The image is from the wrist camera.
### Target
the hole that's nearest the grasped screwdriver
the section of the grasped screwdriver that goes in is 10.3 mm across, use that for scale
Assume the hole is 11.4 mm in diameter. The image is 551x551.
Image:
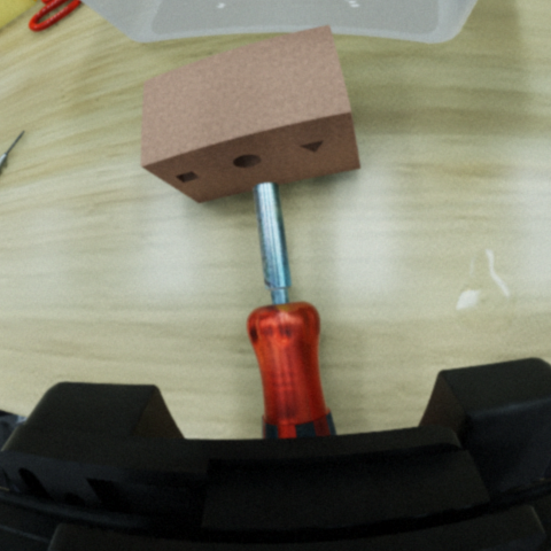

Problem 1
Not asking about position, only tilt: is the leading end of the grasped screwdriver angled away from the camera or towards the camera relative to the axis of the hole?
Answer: Towards
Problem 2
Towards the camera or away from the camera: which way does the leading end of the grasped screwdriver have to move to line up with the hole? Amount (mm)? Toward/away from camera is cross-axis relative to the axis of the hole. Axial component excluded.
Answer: 0 mm
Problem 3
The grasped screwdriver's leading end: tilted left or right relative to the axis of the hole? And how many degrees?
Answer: 0°
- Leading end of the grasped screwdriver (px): [265, 185]
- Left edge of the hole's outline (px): [233, 163]
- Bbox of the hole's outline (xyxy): [232, 154, 261, 167]
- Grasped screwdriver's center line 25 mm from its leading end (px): [273, 248]
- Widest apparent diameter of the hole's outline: 28 px
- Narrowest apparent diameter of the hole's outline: 13 px
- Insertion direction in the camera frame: [-0.13, -0.98, 0.13]
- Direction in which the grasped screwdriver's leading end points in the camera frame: [-0.13, -0.99, 0.03]
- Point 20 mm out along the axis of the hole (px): [251, 207]
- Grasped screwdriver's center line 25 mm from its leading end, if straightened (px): [273, 247]
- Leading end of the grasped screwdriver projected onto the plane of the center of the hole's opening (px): [262, 159]
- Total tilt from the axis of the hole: 6°
